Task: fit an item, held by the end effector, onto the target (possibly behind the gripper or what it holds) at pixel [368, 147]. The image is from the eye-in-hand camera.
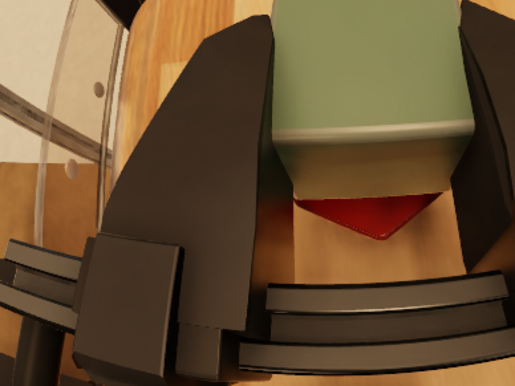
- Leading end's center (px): x=369, y=128
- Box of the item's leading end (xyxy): [293, 64, 453, 201]
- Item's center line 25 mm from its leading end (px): x=364, y=55
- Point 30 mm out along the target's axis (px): x=364, y=101
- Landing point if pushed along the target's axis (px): x=370, y=146
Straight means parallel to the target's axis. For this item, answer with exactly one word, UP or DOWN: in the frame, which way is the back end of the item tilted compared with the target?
UP
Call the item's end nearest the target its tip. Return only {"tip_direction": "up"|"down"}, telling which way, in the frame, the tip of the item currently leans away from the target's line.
{"tip_direction": "down"}
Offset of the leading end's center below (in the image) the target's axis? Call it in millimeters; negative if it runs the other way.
-0.4
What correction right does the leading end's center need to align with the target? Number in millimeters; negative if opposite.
-0.6
